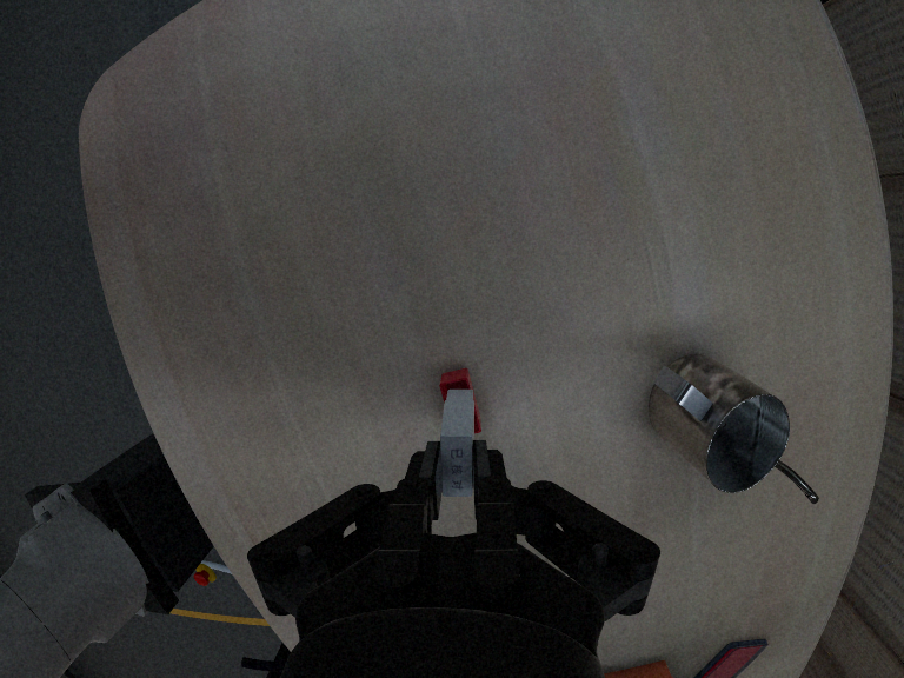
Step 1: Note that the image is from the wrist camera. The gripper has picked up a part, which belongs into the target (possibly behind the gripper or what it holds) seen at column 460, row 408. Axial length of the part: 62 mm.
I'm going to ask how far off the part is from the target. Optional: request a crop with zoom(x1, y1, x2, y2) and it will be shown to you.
zoom(380, 340, 530, 490)
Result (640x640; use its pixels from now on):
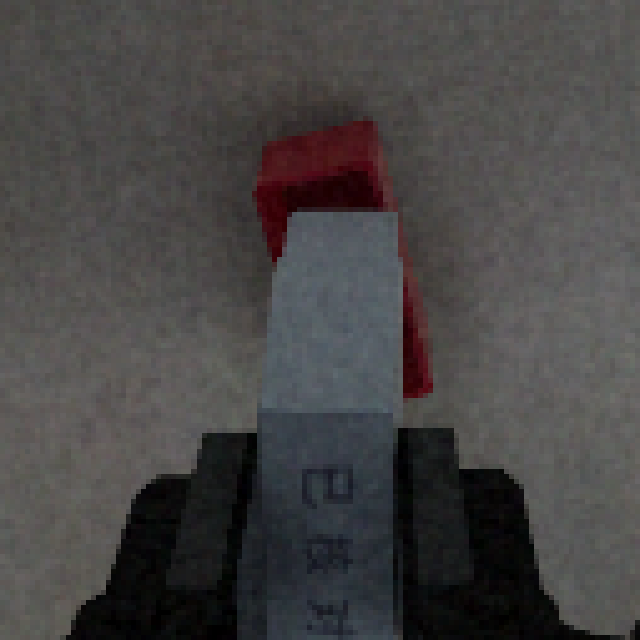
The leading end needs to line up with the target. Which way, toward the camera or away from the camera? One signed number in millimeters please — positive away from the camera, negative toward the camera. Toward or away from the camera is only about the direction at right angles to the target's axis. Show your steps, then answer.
Leading end at (345, 325), target at (344, 293)
Gap along the axis ≈ 3.6 mm
Pushed straight in, it lands at (346, 315)
Its miss has a component of 21.4 px away from the camera
Scale that way ≈ 6.46 px/mm
Offset = 21.4 / 6.46 = 3.3 mm
=> -3.3
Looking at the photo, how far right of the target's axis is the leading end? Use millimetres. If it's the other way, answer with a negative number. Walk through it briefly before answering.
Leading end at (345, 325), target at (344, 293)
Gap along the axis ≈ 3.6 mm
Pushed straight in, it lands at (346, 315)
Its miss has a component of 3.1 px right
Scale that way ≈ 7.02 px/mm
Offset = 3.1 / 7.02 = 0.4 mm
=> 0.4
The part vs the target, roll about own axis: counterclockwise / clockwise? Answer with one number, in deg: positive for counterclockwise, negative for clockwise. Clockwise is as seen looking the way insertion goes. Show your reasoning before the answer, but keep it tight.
Across its leading end, its midline runs from (292, 325) to (399, 324)
Matched to the target, that would run from (294, 336) to (397, 313)
So it's rolled about 13° clockwise
=> -13
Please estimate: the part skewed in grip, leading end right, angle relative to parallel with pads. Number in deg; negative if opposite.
1
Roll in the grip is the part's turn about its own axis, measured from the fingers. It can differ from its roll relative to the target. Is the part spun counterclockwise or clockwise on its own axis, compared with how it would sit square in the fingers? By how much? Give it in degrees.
clockwise, 1°
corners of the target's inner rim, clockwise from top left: (259, 192), (368, 167), (427, 390), (322, 413)
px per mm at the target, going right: 7.0
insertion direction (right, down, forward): [0.05, -0.21, 0.98]
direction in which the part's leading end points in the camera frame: [0.05, -0.22, 0.98]
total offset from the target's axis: 3.3 mm
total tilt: 0°
